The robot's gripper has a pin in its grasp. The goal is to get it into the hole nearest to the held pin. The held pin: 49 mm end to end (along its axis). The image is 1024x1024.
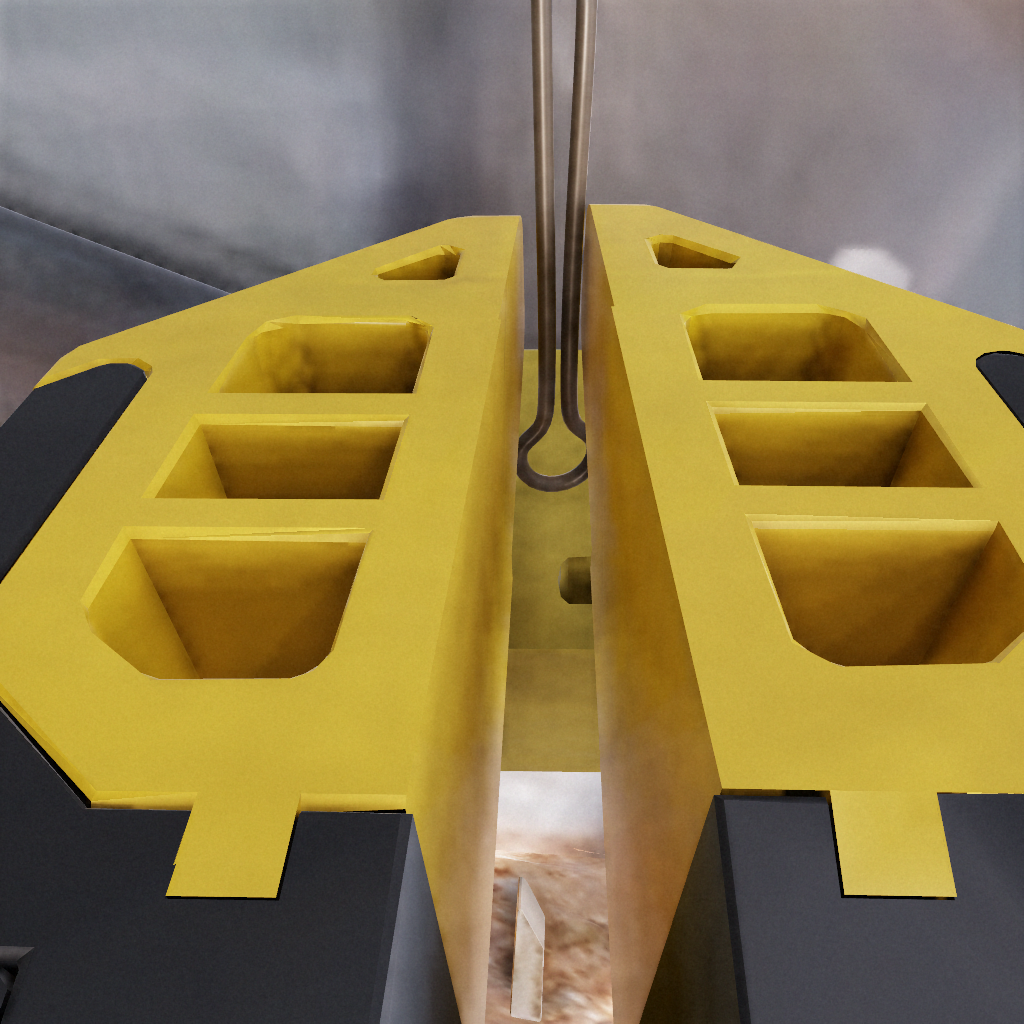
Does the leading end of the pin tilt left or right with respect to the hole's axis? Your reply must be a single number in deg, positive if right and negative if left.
1
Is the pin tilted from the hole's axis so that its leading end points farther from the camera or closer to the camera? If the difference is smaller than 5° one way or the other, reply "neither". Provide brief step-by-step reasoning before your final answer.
If it were straight, the pin would be seen about 33° from end-on
It's seen about 51° from end-on
Its back end leans 51 - 33 = 18° farther from the camera, so its leading end points closer to the camera
Final answer: Closer
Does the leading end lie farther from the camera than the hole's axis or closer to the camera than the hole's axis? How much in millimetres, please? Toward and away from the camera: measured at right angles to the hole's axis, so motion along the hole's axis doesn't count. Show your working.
Leading end at (556, 490), hole at (618, 578)
Gap along the axis ≈ 15.5 mm
Pushed straight in, it lands at (555, 571)
Its miss has a component of 3.6 px farther from the camera
Scale that way ≈ 8.58 px/mm
Offset = 3.6 / 8.58 = 0.4 mm
Final answer: Farther, 0.4 mm
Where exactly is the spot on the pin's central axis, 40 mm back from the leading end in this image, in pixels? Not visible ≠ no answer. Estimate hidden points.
(561, 48)
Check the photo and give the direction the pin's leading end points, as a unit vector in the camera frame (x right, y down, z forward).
[0.01, 0.76, 0.65]
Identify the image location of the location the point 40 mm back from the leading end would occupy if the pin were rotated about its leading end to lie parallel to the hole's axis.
(561, 149)
